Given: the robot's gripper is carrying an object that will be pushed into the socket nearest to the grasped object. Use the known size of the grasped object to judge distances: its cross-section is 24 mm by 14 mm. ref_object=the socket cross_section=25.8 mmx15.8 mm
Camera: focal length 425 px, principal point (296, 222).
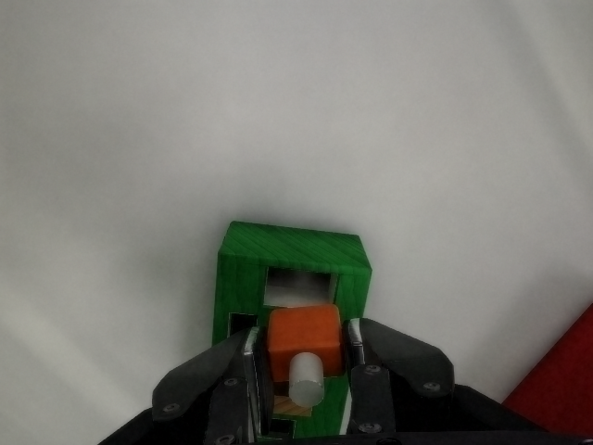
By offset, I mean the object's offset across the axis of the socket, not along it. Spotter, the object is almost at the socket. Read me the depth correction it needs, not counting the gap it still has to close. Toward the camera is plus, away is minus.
+7.3 mm
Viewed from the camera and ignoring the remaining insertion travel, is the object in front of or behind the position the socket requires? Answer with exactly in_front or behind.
behind
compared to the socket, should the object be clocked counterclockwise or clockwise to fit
clockwise
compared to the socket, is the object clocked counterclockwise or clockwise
counterclockwise
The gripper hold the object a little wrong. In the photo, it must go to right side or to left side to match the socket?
Left side
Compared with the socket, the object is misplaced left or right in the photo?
Right
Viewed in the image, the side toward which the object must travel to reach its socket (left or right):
Left
